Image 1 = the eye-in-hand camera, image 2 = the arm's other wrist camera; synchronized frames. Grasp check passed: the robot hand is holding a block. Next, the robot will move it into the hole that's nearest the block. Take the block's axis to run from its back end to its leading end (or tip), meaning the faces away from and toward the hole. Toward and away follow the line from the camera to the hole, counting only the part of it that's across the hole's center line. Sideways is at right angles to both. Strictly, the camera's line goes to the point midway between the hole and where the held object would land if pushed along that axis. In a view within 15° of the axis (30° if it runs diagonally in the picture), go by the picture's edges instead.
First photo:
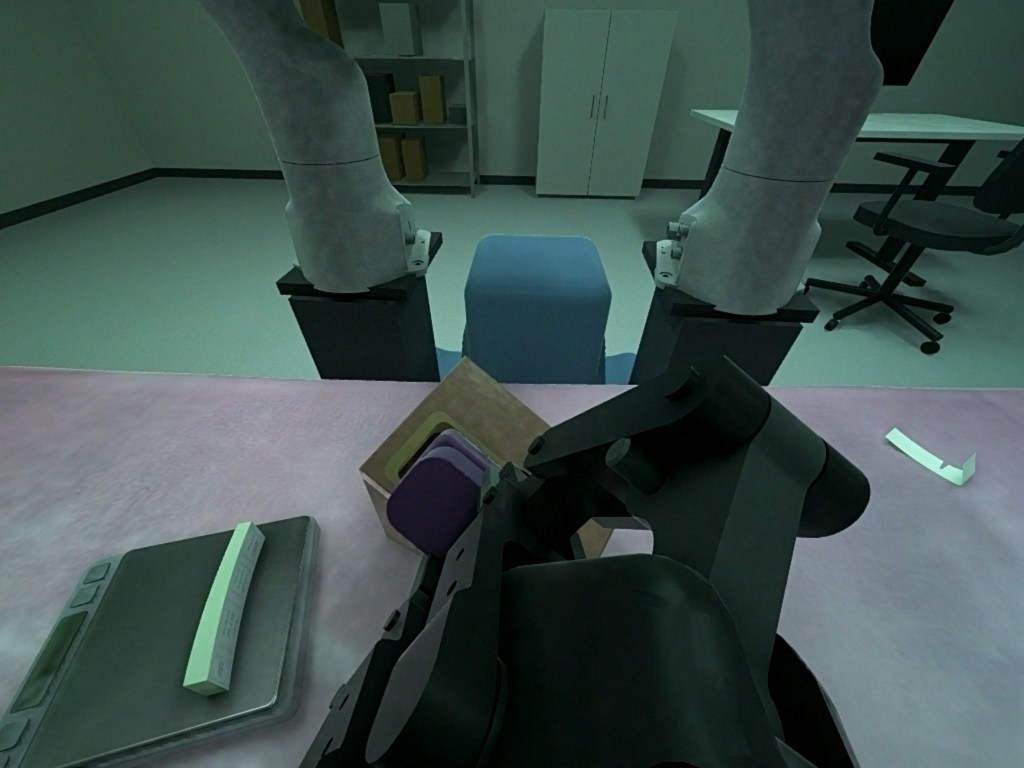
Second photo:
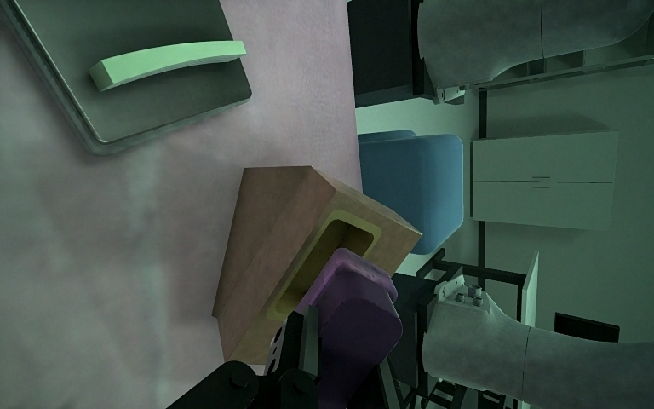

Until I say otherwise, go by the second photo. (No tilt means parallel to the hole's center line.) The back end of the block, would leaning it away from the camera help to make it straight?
Yes
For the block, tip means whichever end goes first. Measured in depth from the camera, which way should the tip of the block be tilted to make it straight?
Toward the camera
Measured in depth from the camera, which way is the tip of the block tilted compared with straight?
Away from the camera
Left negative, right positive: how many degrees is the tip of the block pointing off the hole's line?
13°
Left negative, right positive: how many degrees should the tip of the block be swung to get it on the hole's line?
-13°
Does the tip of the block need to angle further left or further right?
Further left
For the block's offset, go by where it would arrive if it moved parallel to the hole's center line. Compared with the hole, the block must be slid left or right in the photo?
Right
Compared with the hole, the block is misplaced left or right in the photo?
Left
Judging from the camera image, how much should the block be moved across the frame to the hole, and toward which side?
7.1 mm toward the right
